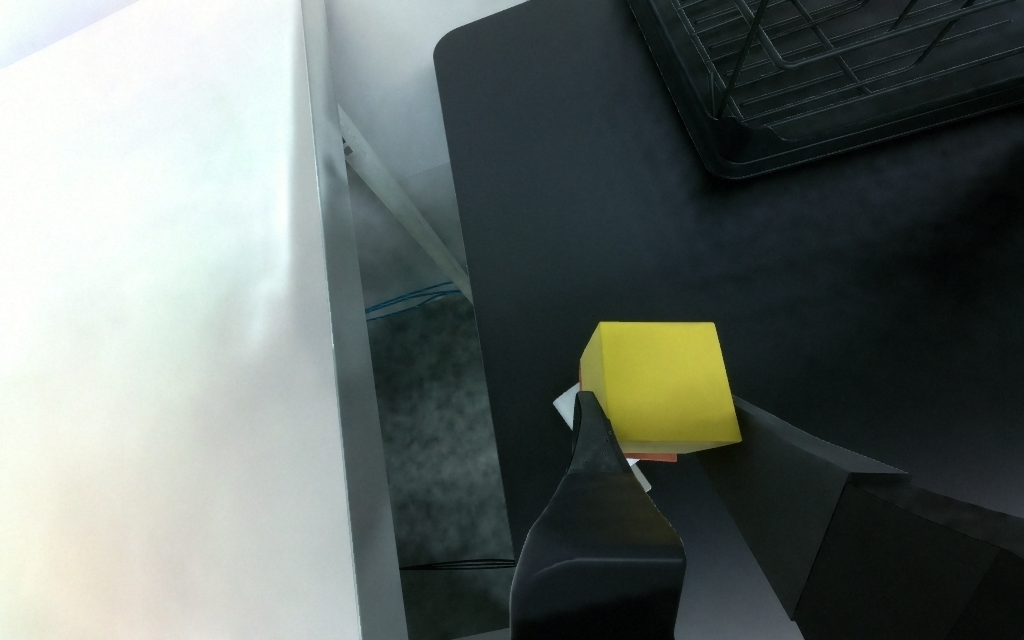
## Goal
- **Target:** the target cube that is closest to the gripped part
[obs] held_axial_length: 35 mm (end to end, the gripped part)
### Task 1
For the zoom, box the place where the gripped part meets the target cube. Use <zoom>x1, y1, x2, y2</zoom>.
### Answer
<zoom>560, 330, 760, 530</zoom>
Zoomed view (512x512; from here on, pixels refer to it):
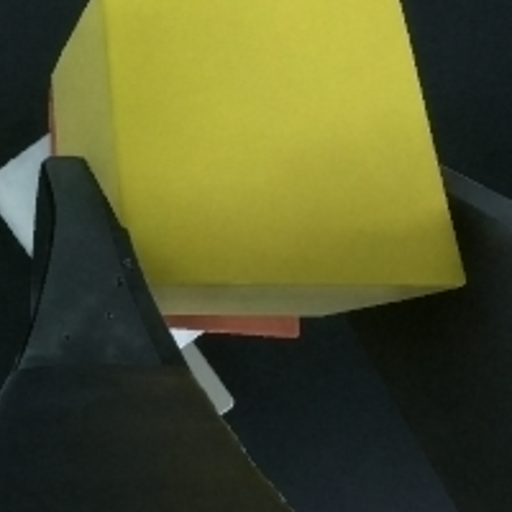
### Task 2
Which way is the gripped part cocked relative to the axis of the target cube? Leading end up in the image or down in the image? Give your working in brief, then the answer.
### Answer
Leading end at (179, 187)
30 mm back along its center line: (253, 131)
If it were straight, that would be at (203, 166)
The difference has a component of 34.5 px up in the image
At about 9.03 px/mm, that's 34.5 / 9.03 = 3.8 mm
Its back end leans asin(3.8 / 30) = 7° that way, so its leading end points down in the image
=> down
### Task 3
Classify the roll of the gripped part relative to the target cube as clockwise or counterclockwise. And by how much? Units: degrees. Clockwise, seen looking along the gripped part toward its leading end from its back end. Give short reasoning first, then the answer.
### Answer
Across its leading end, its midline runs from (165, 73) to (195, 315)
Matched to the target cube, that would run from (172, 73) to (187, 315)
So it's rolled about 4° counterclockwise
=> counterclockwise, 4 degrees
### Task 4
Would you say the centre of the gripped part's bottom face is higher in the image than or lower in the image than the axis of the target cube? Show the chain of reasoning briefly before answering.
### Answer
Leading end at (179, 187), target cube at (168, 203)
Gap along the axis ≈ 6.3 mm
Pushed straight on, it lands at (175, 191)
Its miss has a component of 12.2 px up in the image
Scale that way ≈ 6.95 px/mm
Offset = 12.2 / 6.95 = 1.8 mm
=> higher
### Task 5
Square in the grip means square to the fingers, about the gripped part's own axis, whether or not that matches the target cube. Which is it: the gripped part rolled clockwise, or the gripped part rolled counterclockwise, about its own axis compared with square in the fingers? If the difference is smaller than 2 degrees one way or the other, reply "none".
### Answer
none
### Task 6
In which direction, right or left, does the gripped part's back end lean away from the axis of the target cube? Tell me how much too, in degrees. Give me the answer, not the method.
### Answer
right, 11 degrees
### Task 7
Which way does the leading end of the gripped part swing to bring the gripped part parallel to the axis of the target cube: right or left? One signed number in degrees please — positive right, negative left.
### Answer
11
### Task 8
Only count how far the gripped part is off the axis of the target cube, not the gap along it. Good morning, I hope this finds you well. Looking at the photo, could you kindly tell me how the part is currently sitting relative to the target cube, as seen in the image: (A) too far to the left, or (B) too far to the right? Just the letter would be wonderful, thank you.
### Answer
B
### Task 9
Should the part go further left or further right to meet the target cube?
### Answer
left
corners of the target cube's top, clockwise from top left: (48, 83), (285, 88), (303, 340), (47, 321)
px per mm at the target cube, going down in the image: 7.0
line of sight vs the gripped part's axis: 20 degrees
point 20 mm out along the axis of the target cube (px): (180, 193)
